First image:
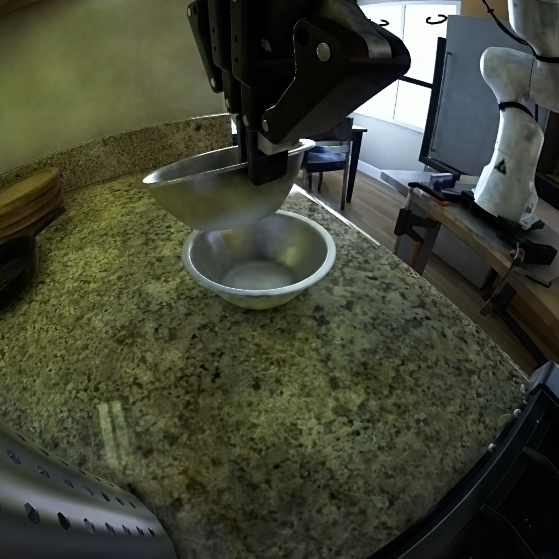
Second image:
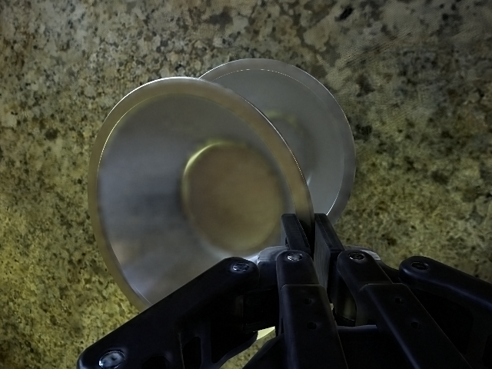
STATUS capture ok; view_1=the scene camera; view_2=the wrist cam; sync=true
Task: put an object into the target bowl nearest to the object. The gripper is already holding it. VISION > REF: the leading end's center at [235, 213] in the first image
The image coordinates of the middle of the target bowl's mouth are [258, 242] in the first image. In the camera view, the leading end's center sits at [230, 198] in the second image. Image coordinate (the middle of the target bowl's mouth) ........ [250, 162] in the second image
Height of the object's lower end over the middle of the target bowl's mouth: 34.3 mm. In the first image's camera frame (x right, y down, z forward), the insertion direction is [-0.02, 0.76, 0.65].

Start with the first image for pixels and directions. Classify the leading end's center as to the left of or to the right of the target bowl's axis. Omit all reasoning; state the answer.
left
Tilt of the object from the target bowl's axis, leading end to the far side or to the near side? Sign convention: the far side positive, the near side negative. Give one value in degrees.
-9
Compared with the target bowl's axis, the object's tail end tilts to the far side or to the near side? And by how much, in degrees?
far side, 9 degrees
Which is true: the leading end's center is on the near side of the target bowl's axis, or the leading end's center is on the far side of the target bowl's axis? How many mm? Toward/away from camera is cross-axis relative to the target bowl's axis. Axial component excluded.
near side, 7 mm
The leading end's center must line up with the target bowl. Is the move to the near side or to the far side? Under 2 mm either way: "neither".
far side
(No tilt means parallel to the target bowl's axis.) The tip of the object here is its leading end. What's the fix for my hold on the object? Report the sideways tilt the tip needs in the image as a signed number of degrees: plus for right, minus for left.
-9°
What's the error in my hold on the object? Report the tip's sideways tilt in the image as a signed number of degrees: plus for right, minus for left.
9°
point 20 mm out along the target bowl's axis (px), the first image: [257, 223]
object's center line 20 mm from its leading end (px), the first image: [229, 190]
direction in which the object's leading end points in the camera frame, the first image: [0.15, 0.83, 0.54]
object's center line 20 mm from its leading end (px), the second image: [212, 206]
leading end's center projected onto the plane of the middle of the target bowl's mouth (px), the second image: [247, 191]
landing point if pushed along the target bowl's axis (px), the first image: [237, 248]
